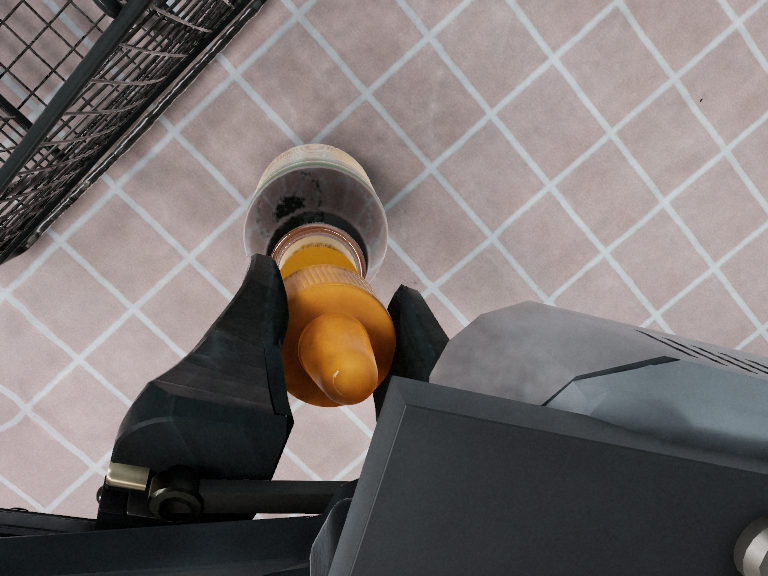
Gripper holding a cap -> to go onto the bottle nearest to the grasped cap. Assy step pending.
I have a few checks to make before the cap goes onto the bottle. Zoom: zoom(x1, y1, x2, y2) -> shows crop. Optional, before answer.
zoom(160, 170, 430, 440)
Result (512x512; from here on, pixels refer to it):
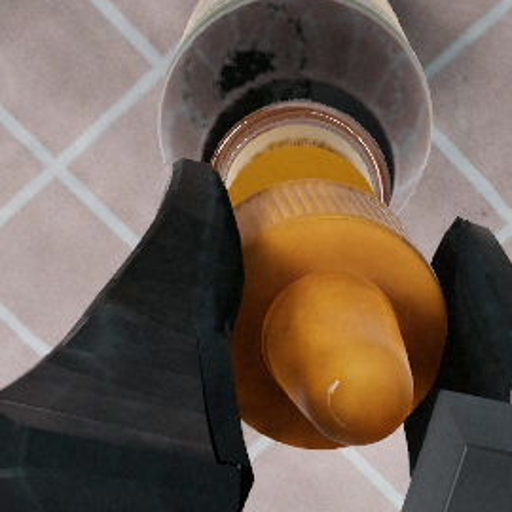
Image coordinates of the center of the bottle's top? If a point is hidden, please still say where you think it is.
(299, 223)
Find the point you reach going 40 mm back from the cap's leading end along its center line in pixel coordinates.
(354, 389)
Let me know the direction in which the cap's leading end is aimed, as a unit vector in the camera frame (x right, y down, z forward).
[-0.20, -0.20, 0.96]
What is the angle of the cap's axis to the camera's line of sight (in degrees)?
16 degrees
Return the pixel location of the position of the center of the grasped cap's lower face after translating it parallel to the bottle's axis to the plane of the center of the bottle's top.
(304, 213)
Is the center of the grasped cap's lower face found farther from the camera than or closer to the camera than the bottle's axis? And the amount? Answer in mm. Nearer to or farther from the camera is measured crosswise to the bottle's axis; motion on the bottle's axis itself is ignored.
Closer, 1.7 mm
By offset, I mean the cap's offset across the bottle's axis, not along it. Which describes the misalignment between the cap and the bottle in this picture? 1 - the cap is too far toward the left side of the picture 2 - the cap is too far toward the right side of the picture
2
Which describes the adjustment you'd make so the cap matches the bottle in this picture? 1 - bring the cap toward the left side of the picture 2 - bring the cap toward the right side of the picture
1
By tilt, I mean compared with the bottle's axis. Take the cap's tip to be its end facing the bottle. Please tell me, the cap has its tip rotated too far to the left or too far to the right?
Too far to the left.
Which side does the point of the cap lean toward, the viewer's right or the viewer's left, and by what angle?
The viewer's left, 6°
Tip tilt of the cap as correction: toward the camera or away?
As correction, the tip should be tilted 4° toward the camera.
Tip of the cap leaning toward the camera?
No
